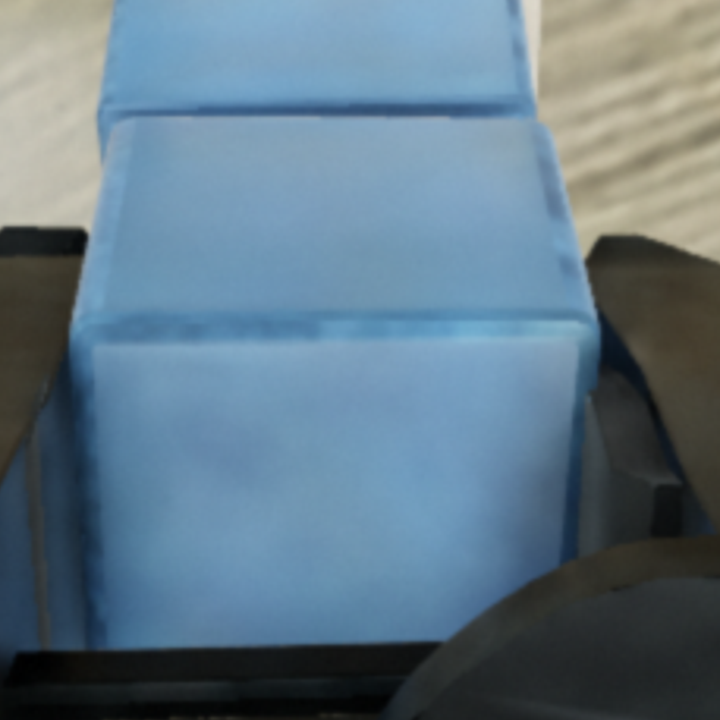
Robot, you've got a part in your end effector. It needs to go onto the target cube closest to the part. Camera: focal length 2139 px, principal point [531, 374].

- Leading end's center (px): [331, 316]
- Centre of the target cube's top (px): [324, 283]
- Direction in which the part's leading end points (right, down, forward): [-0.09, -0.50, 0.86]
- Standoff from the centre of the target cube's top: 4.8 mm
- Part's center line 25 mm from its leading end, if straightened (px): [332, 576]
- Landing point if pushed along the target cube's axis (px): [331, 273]
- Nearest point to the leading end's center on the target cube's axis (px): [324, 326]
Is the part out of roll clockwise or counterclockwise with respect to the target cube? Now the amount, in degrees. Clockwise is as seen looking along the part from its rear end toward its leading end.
Clockwise, 3°
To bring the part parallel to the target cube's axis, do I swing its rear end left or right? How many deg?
0°
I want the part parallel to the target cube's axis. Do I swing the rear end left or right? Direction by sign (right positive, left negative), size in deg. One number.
0
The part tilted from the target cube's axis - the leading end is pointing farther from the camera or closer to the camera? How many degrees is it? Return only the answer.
Farther, 11°
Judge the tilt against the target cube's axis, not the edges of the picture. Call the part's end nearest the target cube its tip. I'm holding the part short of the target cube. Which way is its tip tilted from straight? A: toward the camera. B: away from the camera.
B
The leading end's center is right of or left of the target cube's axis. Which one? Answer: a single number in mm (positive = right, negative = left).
+0.5
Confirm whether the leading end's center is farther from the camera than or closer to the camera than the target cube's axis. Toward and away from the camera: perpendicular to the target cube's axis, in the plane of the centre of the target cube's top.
Closer
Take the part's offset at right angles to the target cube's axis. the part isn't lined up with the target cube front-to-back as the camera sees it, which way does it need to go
back, away from the camera
